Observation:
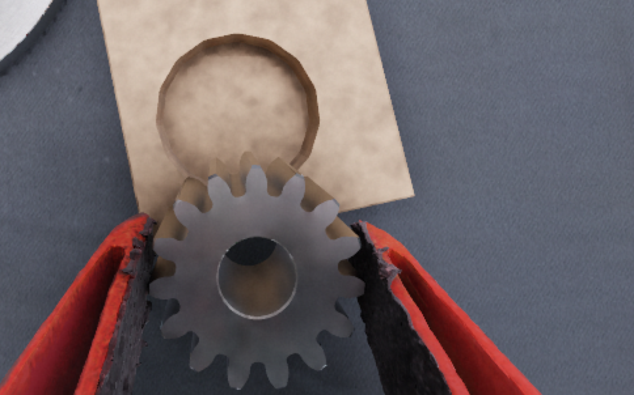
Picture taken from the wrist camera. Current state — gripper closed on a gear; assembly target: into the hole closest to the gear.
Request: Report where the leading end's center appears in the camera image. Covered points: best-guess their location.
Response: [247, 235]
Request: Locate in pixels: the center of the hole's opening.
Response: [237, 114]
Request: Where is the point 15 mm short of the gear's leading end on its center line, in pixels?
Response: [252, 257]
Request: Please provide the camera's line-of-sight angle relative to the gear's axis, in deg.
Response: 18
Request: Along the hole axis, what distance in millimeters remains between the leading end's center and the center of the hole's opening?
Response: Hard to tell when looking along the axis: roughly 0 to 9 mm. A look from the side would settle it.
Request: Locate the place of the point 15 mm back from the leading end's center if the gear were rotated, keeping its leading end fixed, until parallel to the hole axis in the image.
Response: [252, 255]
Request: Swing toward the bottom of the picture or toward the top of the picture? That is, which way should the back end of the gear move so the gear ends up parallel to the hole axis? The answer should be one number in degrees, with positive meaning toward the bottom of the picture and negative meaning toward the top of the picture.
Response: -1
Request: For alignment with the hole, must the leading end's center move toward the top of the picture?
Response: Yes
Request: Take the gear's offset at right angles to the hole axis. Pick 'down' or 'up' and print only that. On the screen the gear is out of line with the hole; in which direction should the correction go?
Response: up
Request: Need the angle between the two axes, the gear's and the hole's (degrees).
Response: 1
